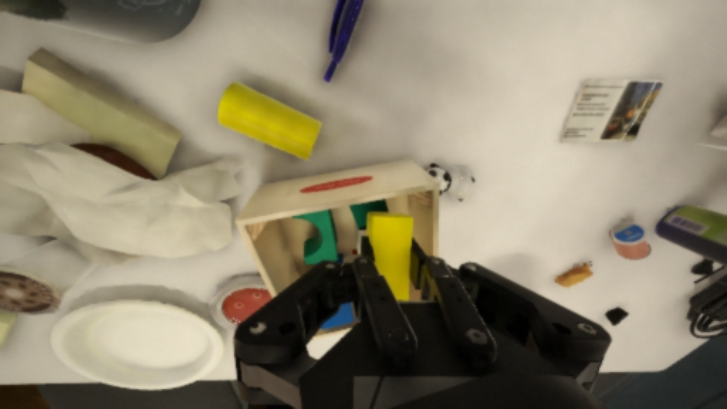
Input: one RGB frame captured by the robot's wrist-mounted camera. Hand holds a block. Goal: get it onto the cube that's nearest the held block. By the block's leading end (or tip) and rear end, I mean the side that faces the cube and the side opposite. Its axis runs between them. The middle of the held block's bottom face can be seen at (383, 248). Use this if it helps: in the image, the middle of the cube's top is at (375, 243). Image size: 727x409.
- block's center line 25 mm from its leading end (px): (388, 257)
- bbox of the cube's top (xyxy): [358, 227, 393, 258]
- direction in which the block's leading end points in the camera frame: [-0.06, -0.06, 1.00]
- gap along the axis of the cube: 14.3 mm
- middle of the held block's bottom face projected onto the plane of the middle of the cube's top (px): (379, 238)
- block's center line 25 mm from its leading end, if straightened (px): (391, 270)

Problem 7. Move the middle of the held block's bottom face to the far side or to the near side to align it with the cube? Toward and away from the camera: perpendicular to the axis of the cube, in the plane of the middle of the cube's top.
far side

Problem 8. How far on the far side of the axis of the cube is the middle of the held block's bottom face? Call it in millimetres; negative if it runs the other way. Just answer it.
-3.7

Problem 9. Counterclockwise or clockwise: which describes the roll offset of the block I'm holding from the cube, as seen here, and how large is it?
Clockwise, 3.3°.

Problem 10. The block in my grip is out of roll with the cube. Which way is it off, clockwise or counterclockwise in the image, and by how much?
Clockwise, by 3.3°.

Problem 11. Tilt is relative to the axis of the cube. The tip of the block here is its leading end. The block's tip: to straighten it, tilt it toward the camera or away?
Toward, by 24.1°.

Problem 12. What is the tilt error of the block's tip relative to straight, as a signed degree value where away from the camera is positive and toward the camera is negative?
+24.1°
